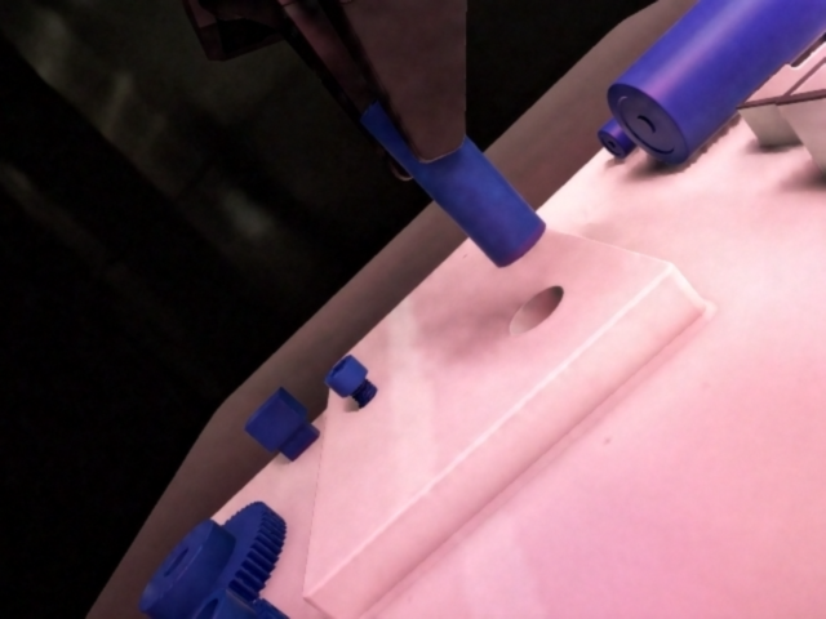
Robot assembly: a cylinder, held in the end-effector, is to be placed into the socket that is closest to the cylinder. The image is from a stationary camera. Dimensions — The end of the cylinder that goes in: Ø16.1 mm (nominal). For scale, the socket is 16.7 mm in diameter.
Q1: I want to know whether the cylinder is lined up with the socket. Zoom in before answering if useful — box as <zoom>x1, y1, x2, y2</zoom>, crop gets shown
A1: <zoom>460, 120, 740, 400</zoom>
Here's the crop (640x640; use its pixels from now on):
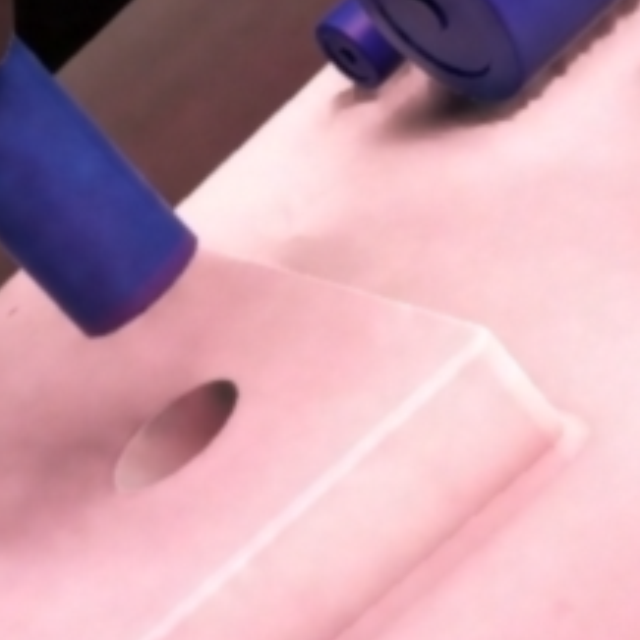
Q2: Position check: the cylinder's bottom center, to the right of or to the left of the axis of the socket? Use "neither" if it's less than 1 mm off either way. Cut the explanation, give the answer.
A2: Right
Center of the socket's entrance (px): x=174, y=433
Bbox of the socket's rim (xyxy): [115, 379, 237, 488]
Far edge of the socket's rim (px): x=157, y=412
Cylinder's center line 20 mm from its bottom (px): x=19, y=156
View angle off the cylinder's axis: 75.2 degrees
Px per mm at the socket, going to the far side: 3.4
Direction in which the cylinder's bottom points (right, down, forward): [0.70, 0.69, 0.20]
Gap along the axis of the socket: 14.0 mm
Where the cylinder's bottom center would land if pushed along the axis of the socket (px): x=222, y=378
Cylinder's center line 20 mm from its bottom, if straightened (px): x=22, y=155
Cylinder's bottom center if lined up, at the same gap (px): x=92, y=345
